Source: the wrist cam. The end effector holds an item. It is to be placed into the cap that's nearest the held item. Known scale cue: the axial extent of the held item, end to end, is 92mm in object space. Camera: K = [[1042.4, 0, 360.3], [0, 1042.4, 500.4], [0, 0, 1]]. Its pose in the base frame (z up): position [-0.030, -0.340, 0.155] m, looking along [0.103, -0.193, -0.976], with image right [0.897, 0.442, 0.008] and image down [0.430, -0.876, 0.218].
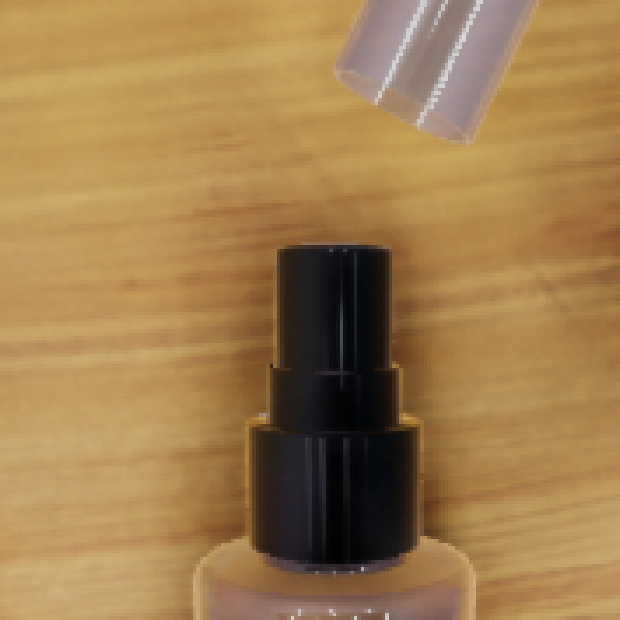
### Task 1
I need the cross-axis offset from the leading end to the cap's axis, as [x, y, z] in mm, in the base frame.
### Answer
[0.3, 0.0, -4.6]
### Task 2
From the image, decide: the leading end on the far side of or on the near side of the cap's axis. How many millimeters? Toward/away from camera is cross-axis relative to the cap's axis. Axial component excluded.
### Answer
Unclear from this view: probably between 7.0 mm to the near side and 5.0 mm to the far side. I'd look again from closer, or from another side.
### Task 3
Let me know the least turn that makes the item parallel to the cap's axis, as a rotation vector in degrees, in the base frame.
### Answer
[0, 0, -26]
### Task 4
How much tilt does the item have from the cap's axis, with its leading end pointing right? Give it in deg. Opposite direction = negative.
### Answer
-26.1
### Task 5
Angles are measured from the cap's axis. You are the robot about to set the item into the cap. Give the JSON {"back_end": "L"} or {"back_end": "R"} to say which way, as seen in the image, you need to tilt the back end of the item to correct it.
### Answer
{"back_end": "L"}
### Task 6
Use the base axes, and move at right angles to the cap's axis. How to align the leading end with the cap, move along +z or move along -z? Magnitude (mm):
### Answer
Hard to tell from this view: somewhere between 13.0 mm -z and 1.0 mm -z. I'd look again from closer, or from another side.
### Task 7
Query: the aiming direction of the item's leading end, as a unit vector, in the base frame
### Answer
[-0.44, 0.90, 0.00]
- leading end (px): x=333, y=245
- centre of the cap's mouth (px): x=402, y=107
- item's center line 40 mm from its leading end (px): x=334, y=559
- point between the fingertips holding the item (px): x=337, y=612
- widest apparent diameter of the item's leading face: 120 px
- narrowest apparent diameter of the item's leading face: 3 px
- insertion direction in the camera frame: [0.44, -0.88, -0.19]
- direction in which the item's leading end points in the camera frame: [0.00, -0.98, -0.22]
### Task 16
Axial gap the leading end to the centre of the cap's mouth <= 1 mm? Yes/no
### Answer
no
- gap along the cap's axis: 18.7 mm
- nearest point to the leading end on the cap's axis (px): x=336, y=247
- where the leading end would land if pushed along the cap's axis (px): x=401, y=100
